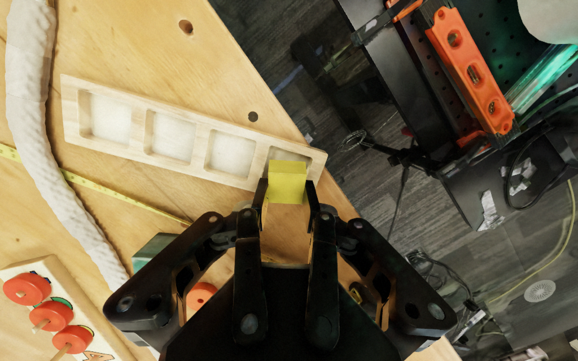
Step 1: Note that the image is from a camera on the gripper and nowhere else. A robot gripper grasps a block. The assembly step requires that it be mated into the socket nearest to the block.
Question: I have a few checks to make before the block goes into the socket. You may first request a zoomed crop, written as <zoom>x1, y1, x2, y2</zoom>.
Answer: <zoom>240, 130, 350, 240</zoom>
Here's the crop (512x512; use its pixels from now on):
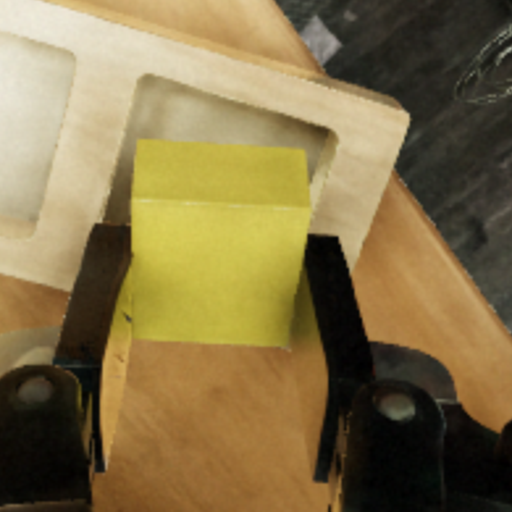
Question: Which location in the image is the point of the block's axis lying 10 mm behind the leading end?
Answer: (215, 253)
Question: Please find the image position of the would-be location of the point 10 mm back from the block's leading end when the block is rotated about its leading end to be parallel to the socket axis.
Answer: (216, 233)
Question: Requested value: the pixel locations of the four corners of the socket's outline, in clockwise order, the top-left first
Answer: (139, 69), (342, 131), (278, 312), (87, 259)
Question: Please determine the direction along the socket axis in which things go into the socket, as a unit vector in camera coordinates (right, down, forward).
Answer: [-0.02, -0.32, 0.95]
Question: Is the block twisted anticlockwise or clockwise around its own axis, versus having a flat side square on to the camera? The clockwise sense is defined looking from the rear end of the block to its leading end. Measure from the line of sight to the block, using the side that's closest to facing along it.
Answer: Clockwise
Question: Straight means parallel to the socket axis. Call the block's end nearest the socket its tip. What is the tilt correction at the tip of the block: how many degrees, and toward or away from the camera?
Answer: 23° away from the camera
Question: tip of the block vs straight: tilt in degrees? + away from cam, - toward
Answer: -23°
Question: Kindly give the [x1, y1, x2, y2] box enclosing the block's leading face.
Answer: [136, 136, 305, 284]
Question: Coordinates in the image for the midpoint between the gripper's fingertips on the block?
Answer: (214, 265)
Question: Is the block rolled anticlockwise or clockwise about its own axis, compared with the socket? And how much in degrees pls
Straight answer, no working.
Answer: 13° anticlockwise
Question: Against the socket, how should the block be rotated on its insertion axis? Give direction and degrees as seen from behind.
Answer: Clockwise 13°
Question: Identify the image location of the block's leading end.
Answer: (215, 216)
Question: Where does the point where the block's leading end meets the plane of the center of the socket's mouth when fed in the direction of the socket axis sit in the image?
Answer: (215, 195)
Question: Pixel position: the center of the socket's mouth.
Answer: (212, 196)
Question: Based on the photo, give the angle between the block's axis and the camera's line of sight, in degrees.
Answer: 40
